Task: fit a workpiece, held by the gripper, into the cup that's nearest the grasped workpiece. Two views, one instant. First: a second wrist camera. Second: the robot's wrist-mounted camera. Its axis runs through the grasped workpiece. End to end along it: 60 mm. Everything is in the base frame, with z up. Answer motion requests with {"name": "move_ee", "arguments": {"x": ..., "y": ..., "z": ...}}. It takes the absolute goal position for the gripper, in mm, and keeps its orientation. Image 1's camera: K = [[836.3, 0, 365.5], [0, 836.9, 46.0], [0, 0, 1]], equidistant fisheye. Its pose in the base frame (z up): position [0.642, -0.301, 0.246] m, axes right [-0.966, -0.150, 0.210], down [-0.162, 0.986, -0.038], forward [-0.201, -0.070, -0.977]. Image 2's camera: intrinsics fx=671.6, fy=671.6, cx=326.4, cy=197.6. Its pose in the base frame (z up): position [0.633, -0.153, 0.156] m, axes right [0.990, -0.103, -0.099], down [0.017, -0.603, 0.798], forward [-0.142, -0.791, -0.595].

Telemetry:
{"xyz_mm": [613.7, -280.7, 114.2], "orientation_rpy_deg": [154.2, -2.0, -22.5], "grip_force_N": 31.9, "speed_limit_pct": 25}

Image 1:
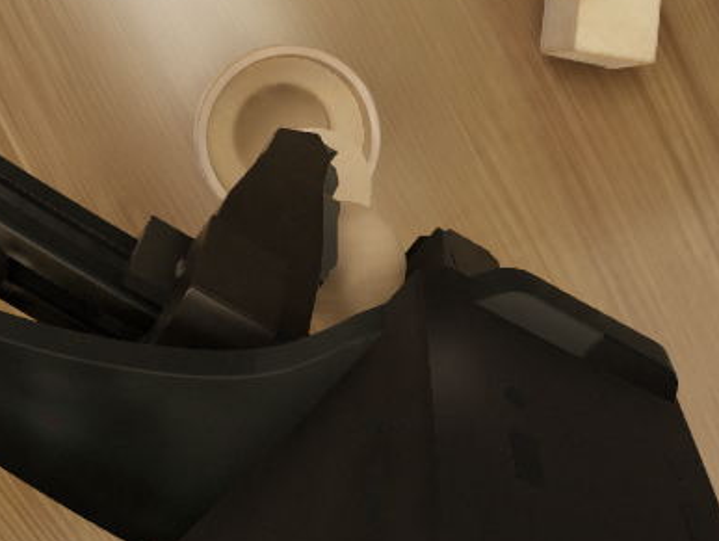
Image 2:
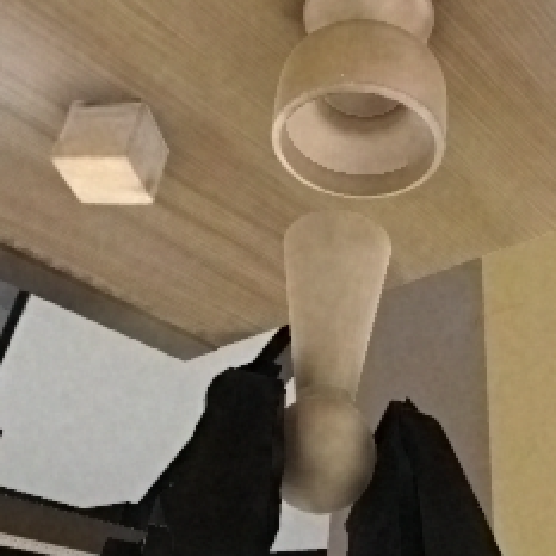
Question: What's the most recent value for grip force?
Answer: 31.9 N
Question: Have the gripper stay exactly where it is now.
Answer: {"name": "move_ee", "arguments": {"x": 613.7, "y": -280.7, "z": 114.2}}
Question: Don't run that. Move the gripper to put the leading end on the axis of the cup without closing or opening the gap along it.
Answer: {"name": "move_ee", "arguments": {"x": 615.2, "y": -288.1, "z": 114.2}}
